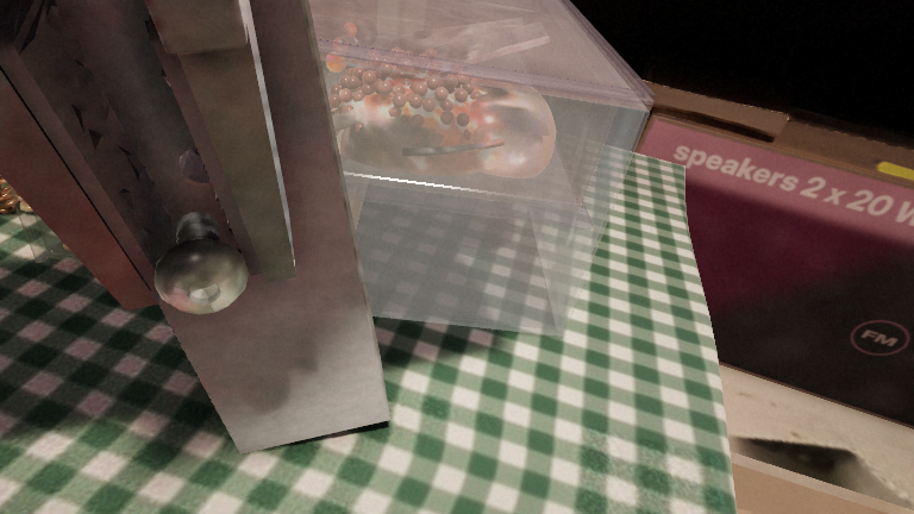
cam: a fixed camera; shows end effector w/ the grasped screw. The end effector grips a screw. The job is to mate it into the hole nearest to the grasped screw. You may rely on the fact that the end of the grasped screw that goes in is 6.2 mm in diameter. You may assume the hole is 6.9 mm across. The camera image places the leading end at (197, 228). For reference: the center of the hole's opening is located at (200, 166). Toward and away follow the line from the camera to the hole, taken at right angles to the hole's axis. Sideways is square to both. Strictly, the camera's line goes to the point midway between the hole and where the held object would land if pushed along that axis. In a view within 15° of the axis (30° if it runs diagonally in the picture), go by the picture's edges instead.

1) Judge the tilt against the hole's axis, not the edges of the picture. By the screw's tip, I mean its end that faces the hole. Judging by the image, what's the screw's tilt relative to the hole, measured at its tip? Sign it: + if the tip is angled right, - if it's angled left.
-10°

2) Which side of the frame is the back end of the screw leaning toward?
Right

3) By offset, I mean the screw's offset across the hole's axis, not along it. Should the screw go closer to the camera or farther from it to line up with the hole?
Closer

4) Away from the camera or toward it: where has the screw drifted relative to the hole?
Away from it

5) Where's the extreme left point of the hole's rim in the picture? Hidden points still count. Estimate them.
(179, 159)

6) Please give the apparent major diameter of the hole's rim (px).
43 px

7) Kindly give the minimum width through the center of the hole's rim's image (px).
34 px

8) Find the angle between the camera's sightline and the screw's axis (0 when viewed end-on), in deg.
34°

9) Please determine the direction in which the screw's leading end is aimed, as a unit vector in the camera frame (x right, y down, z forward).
[-0.40, -0.59, 0.70]

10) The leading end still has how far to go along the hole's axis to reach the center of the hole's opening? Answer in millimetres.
14.8 mm

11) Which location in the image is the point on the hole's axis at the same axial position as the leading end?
(187, 211)

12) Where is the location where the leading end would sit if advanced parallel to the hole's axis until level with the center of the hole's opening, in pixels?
(209, 181)

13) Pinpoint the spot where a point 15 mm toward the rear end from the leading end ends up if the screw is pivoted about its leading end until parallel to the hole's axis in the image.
(182, 290)
